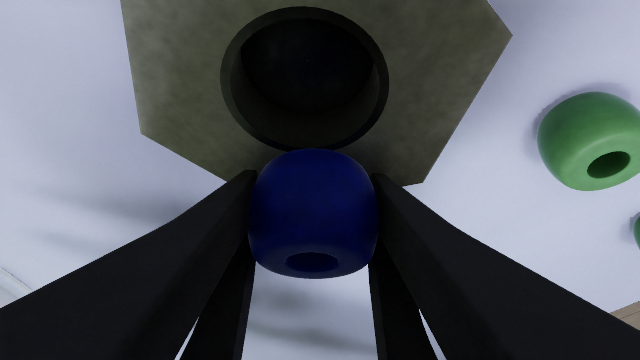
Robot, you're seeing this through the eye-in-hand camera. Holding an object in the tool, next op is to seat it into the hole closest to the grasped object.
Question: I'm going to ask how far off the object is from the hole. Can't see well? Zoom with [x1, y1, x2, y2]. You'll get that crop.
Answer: [130, 0, 480, 350]
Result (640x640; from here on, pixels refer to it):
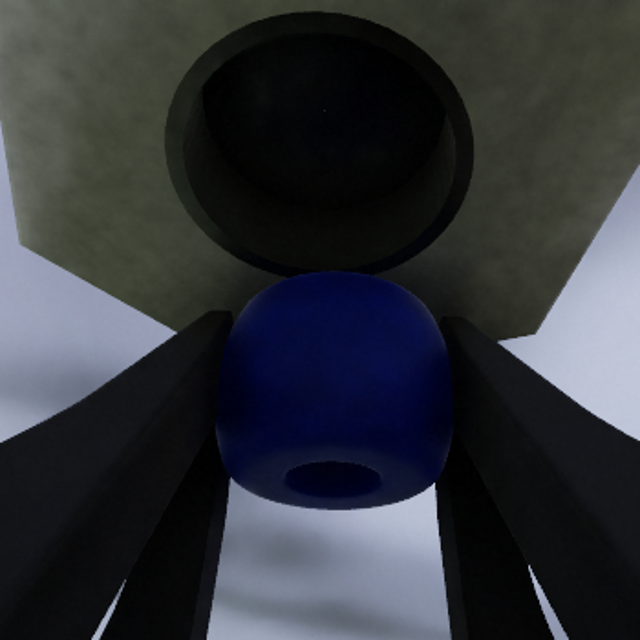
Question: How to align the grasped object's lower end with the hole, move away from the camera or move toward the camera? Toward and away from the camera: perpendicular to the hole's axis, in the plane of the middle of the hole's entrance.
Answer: Toward
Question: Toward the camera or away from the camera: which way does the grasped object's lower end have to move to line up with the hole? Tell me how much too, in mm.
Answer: 21 mm toward
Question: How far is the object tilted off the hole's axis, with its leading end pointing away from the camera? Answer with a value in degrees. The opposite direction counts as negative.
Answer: -11
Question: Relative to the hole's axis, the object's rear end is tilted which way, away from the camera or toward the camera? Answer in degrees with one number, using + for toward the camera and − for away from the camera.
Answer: -11
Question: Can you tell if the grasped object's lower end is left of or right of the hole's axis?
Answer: Right
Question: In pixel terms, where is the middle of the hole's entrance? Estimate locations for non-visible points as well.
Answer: [319, 168]
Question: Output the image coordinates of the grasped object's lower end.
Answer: [337, 322]
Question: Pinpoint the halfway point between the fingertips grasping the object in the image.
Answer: [335, 353]
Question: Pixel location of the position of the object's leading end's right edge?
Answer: [432, 327]
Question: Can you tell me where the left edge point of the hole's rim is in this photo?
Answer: [183, 159]
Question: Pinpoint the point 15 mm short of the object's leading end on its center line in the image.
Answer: [334, 430]
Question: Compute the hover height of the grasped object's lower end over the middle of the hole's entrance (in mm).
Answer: 4
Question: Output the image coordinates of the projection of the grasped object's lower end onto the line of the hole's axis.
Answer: [318, 186]
